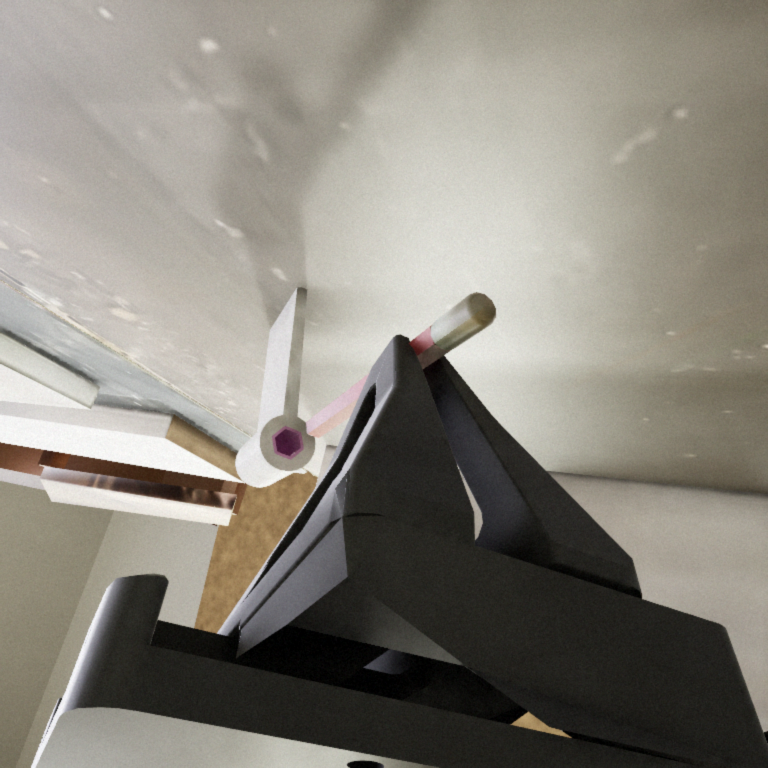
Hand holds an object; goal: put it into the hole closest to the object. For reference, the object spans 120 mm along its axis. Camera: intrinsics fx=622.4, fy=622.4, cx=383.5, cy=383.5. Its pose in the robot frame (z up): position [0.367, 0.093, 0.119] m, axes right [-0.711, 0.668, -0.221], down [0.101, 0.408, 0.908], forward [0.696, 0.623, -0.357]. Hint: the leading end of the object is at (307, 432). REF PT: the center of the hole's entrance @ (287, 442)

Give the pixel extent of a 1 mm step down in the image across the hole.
2.7
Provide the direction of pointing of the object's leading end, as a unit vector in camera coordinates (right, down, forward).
[-0.41, 0.29, 0.87]
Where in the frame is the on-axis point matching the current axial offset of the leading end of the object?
(288, 442)
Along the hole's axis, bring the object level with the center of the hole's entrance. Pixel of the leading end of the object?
(307, 433)
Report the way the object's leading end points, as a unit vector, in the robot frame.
[0.92, 0.38, 0.04]
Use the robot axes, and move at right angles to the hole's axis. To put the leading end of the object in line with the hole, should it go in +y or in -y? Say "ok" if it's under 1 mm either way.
-y
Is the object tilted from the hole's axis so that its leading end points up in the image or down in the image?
down
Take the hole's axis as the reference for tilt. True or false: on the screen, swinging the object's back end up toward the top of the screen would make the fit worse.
True
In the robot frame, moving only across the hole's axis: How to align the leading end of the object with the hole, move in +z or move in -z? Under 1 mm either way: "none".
+z
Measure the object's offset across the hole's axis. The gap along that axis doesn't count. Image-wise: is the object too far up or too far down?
Too far up
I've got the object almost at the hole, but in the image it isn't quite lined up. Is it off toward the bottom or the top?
top
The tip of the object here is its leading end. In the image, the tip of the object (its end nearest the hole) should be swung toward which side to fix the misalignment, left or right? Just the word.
right
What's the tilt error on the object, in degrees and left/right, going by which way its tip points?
2.1° left
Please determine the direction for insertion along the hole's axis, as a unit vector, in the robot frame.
[0.91, 0.41, 0.00]
